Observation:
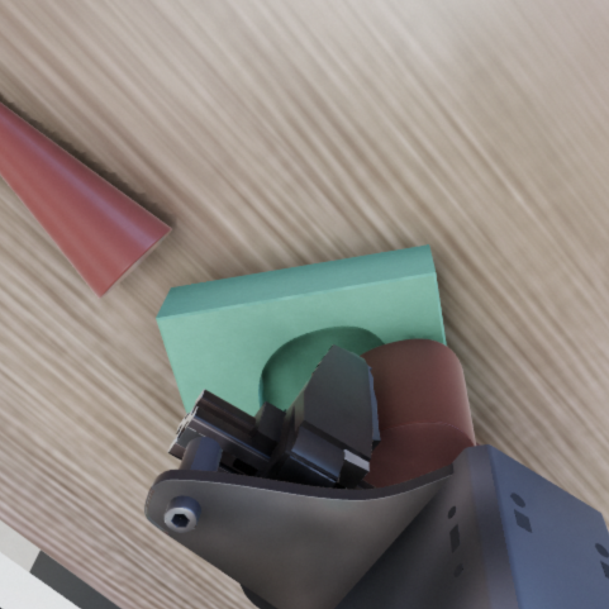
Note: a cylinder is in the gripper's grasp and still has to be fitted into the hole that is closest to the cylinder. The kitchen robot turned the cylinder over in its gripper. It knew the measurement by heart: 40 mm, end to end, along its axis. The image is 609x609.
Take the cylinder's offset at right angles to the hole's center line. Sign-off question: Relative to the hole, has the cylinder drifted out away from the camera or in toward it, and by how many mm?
Out away from the camera, 1.8 mm

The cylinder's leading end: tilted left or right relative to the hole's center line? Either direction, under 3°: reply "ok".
ok

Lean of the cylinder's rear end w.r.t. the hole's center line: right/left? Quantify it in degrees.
0.2° left

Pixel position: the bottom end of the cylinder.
[399, 403]

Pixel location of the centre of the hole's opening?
[327, 395]

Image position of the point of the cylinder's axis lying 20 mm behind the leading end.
[403, 446]

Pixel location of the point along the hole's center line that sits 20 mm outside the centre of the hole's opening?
[325, 438]

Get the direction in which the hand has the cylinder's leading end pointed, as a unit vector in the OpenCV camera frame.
[-0.02, -0.45, 0.89]

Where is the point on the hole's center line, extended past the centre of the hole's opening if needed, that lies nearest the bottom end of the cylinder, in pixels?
[327, 399]

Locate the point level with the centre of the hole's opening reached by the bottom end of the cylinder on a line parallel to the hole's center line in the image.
[399, 400]

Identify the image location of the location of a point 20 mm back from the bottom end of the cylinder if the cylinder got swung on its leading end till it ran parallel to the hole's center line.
[403, 446]
